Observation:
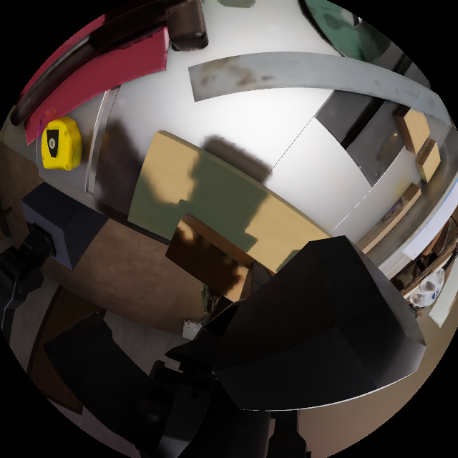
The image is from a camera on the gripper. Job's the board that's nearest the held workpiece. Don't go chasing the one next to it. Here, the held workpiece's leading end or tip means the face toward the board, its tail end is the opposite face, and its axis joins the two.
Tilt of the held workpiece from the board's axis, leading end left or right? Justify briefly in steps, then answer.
Leading end at (223, 259)
10 mm back along its center line: (219, 266)
If it were straight, that would be at (223, 268)
The difference has a component of 3.3 px left
At about 1.2 px/mm, that's 3.3 / 1.2 = 2.8 mm
Its tail end leans asin(2.8 / 10) = 16° that way, so its leading end points right
=> Right
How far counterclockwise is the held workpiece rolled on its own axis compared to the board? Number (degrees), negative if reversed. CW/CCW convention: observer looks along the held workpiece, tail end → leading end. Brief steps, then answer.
Across its leading end, its midline runs from (180, 229) to (264, 286)
Matched to the board, that would run from (181, 227) to (263, 287)
So it's rolled about 3° counterclockwise
=> 3
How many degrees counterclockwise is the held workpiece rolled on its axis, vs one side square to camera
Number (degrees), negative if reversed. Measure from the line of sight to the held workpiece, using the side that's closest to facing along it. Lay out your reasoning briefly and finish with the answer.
Across its leading end, its midline runs from (180, 229) to (264, 286)
Square to the camera, that would run from (179, 234) to (268, 282)
So it's rolled about 7° clockwise
=> -7
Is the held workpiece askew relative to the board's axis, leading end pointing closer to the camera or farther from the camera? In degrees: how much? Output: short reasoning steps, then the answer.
Leading end at (223, 259)
10 mm back along its center line: (219, 266)
If it were straight, that would be at (223, 268)
The difference has a component of 1.7 px closer to the camera
At about 0.75 px/mm, that's 1.7 / 0.75 = 2.3 mm
Its tail end leans asin(2.3 / 10) = 13° that way, so its leading end points farther from the camera
=> 13° farther
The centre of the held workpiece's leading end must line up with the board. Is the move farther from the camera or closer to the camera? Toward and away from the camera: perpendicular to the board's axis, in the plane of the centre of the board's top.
Farther
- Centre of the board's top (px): (249, 236)
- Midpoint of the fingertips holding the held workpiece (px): (242, 281)
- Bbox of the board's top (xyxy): [126, 131, 343, 287]
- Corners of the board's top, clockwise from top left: (155, 131), (343, 246), (292, 287), (126, 220)
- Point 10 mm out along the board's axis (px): (250, 242)
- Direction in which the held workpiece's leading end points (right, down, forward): [0.28, -0.42, 0.86]
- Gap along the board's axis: 33.7 mm
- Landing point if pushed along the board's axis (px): (223, 234)
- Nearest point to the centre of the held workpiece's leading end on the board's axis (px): (253, 261)
